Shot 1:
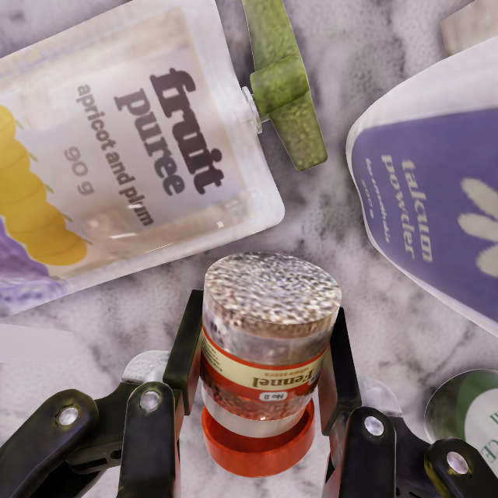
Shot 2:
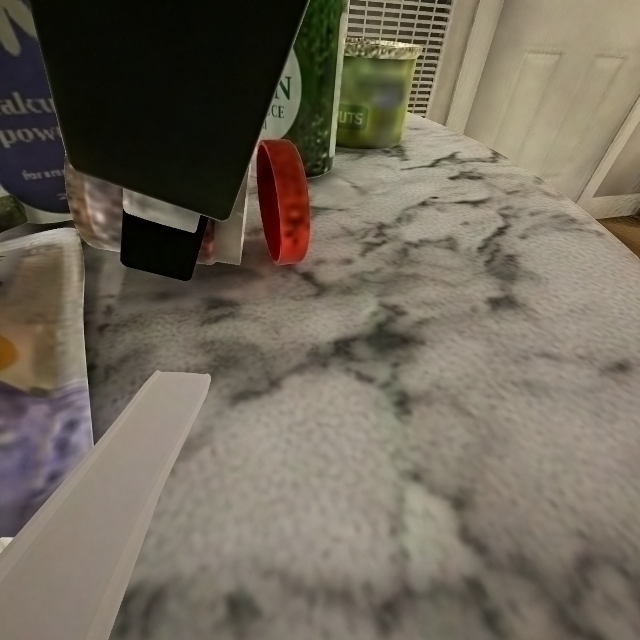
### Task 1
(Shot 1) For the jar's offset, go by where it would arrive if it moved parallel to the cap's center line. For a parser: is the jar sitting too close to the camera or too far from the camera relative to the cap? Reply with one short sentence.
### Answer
It is too far from the camera.
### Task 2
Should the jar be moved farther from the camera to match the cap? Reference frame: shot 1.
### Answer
No
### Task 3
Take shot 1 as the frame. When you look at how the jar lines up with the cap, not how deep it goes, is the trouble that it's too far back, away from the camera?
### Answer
Yes
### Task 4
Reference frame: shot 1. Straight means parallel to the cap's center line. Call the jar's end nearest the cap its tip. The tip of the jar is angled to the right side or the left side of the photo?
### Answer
It is angled to the left side.
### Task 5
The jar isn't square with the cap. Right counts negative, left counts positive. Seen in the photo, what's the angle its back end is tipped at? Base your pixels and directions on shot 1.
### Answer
-13°
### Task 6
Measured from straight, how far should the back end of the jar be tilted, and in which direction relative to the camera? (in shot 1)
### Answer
11°, away from the camera
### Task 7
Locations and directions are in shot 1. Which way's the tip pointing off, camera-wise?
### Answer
Away from the camera.
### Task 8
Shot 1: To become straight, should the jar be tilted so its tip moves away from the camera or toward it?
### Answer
It should be tilted so its tip moves toward the camera.
